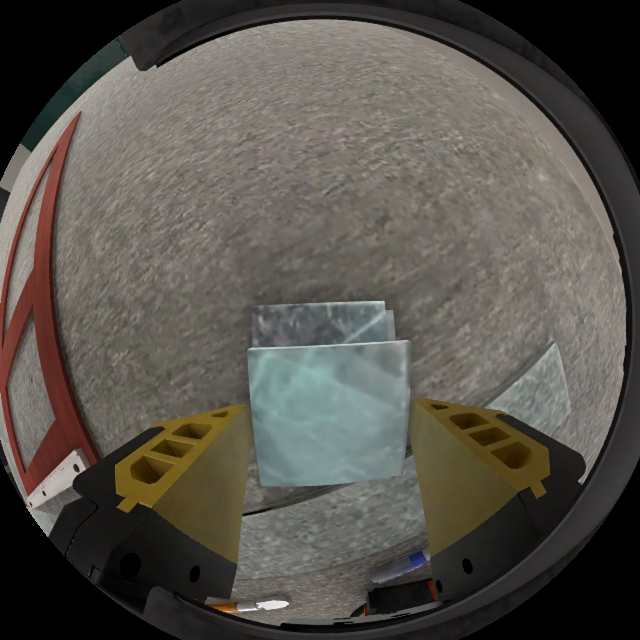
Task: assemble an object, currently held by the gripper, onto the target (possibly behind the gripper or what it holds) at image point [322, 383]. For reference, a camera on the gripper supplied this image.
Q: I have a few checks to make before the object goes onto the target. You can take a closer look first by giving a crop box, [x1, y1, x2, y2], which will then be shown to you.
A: [160, 230, 470, 540]
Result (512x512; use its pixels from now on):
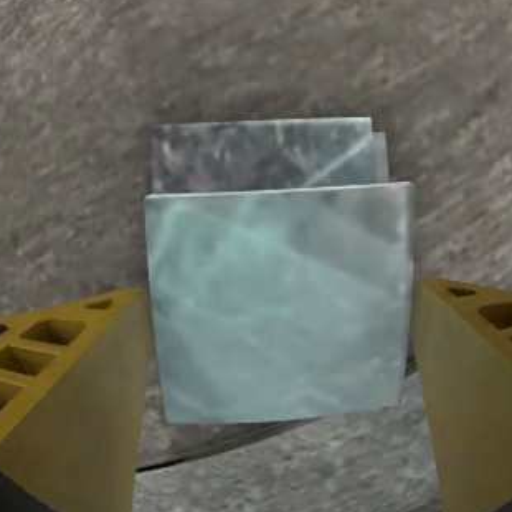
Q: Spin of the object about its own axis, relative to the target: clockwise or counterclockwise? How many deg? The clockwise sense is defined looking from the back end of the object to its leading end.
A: 0°
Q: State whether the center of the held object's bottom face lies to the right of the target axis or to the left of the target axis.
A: right
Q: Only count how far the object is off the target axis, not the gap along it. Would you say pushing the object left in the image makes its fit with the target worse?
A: No
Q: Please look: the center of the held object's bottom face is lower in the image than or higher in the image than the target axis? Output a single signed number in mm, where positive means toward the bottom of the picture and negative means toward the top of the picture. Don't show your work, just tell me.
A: +15
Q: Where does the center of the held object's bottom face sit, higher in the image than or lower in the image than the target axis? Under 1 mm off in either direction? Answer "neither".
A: lower
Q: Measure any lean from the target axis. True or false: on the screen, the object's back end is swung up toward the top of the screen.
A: False
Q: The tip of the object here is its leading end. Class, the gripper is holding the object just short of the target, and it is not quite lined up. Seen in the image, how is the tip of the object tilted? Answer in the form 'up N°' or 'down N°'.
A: up 7°
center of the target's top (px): [268, 253]
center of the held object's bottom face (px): [281, 314]
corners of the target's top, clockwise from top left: [150, 124], [379, 114], [384, 368], [162, 372]
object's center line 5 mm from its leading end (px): [281, 322]
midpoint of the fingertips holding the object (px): [281, 306]
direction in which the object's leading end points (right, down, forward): [0.02, 0.00, 1.00]
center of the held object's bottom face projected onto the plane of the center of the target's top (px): [281, 305]
